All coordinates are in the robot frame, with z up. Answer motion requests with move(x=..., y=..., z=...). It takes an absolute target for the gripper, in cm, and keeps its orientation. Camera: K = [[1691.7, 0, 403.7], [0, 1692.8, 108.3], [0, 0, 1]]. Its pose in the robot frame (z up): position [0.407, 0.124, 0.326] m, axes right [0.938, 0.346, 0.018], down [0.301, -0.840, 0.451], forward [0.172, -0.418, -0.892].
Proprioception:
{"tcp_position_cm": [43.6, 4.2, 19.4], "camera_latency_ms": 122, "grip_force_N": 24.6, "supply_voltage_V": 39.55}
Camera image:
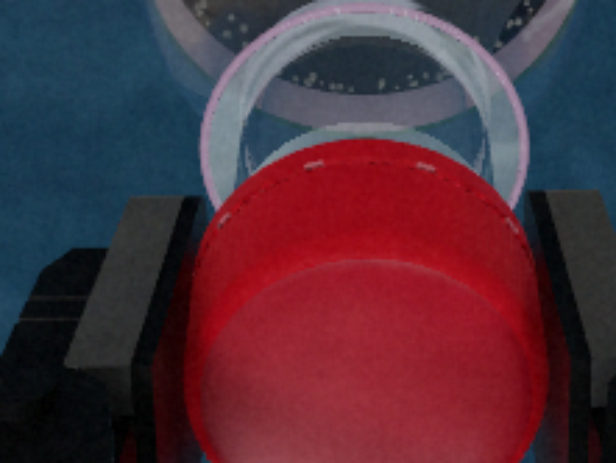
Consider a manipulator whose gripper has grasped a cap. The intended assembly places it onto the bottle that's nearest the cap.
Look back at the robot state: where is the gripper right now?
[43.6, 4.2, 19.4]
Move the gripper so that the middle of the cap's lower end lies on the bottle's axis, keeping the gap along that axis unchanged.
move(x=43.5, y=4.4, z=19.4)
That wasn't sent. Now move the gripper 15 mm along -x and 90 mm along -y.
move(x=42.1, y=-4.8, z=19.4)
